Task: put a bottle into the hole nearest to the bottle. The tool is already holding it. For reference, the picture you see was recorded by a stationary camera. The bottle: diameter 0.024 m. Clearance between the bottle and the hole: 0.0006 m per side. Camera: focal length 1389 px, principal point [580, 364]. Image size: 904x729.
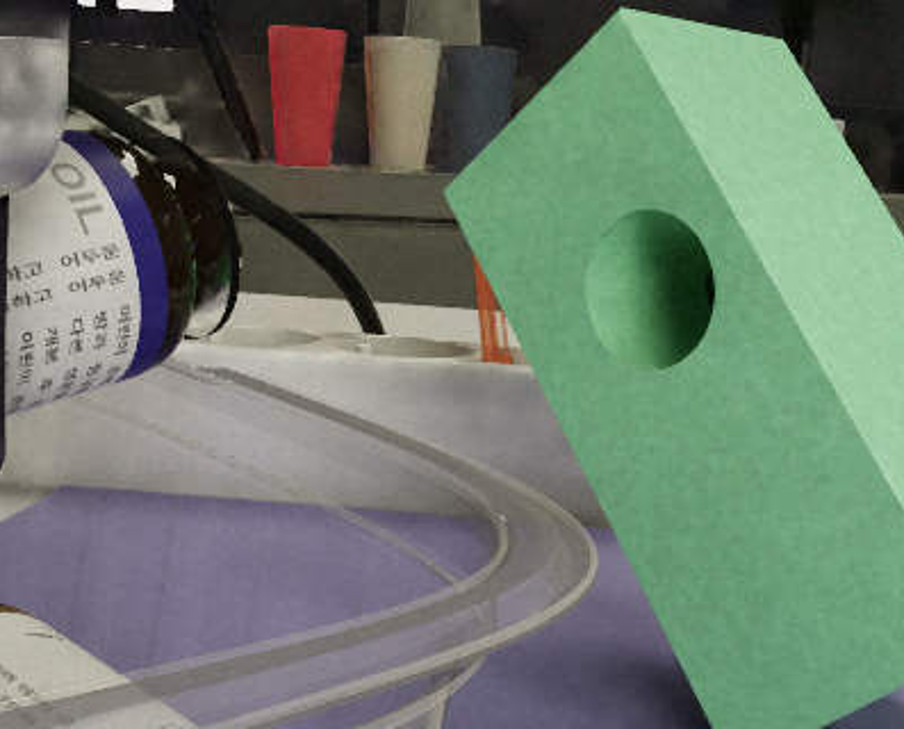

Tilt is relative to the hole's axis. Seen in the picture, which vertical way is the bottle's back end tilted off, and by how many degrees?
Down, 11°

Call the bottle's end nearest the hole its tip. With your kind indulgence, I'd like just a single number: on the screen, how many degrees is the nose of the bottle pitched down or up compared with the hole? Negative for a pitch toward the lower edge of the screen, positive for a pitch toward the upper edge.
+11°

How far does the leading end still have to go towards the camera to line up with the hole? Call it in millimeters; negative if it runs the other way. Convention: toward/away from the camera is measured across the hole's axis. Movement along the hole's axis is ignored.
-12.5

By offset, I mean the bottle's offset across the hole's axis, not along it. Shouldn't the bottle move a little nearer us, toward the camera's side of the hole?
No

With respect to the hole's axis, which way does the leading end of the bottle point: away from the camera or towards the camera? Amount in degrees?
2° towards

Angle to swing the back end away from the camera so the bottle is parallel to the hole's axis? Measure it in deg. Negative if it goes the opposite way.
-2

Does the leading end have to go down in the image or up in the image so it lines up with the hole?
Down
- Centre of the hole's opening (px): [647, 290]
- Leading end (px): [192, 233]
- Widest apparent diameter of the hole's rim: 161 px
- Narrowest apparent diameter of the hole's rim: 128 px
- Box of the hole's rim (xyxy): [585, 209, 714, 370]
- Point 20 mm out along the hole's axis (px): [565, 294]
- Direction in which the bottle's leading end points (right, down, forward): [0.65, -0.27, 0.72]
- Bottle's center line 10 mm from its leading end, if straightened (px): [102, 233]
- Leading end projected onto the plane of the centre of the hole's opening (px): [712, 232]
